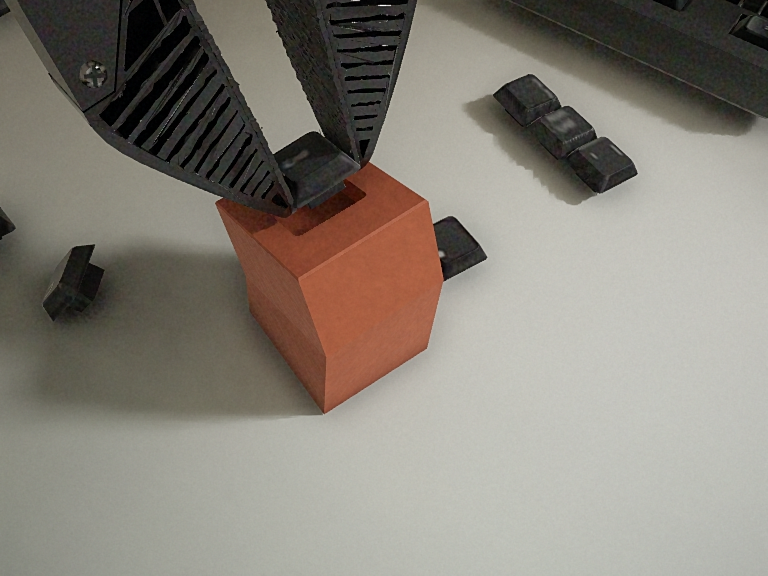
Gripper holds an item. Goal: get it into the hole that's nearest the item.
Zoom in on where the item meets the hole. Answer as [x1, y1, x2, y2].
[240, 120, 450, 330]
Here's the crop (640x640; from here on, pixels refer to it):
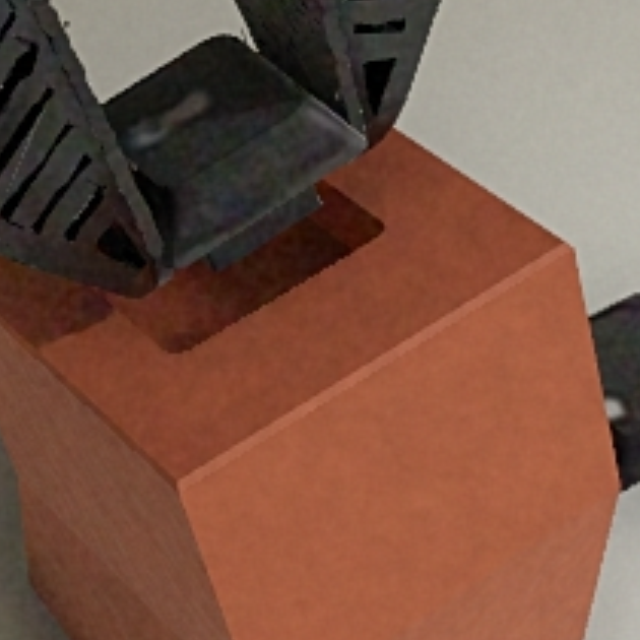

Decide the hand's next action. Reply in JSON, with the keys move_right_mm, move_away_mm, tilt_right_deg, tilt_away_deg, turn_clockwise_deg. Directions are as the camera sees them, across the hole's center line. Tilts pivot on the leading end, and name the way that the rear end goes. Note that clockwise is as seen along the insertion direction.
{"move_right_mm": -2.3, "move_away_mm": -0.6, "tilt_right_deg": 5, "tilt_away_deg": 3, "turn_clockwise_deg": -3}

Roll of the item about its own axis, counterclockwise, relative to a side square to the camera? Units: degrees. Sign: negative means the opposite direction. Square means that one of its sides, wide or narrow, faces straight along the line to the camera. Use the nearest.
16
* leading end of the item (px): [238, 210]
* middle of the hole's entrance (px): [216, 238]
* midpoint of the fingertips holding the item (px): [239, 206]
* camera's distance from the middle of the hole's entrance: 19.2 cm
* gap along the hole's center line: 1.4 mm
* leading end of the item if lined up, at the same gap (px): [211, 224]
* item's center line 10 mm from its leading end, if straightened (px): [205, 104]
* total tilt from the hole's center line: 5°
